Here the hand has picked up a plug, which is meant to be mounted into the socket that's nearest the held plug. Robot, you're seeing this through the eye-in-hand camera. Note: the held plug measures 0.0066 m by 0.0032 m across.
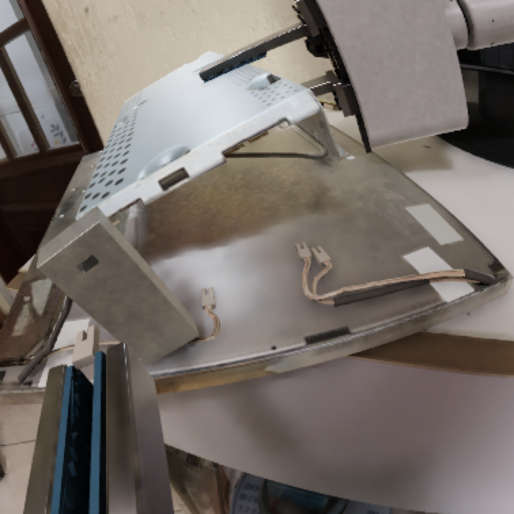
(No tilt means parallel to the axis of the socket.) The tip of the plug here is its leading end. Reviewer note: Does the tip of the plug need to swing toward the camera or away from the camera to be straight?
The tip needs to swing 7.0° toward the camera.

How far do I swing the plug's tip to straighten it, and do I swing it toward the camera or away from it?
7.0°, toward the camera

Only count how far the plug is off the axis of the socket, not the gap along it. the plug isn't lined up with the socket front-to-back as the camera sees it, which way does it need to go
forward, toward the camera

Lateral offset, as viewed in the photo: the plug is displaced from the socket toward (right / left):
Left

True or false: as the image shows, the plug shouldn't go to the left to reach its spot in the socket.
True

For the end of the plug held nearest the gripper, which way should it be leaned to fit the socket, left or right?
right

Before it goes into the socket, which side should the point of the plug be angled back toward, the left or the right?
It should be angled back toward the left.
